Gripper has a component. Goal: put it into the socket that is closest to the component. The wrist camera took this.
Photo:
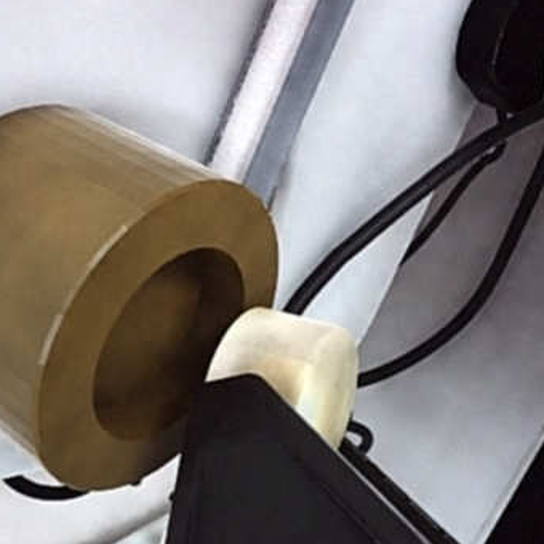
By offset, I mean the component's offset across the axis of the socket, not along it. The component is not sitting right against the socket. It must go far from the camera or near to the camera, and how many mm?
Near to the camera, by 18.0 mm.
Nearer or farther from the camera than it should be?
farther
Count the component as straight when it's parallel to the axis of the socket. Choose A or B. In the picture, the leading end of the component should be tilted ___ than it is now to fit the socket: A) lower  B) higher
B
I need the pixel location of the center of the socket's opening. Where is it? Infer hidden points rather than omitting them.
(175, 348)
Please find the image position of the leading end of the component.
(242, 388)
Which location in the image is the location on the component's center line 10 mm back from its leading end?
(291, 402)
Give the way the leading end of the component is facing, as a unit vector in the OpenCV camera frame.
[-0.88, -0.26, 0.41]
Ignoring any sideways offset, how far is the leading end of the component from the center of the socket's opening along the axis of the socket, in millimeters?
5.4 mm
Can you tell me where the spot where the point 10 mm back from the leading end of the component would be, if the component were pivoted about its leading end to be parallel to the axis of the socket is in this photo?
(285, 415)
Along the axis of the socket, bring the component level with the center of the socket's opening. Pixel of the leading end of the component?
(219, 373)
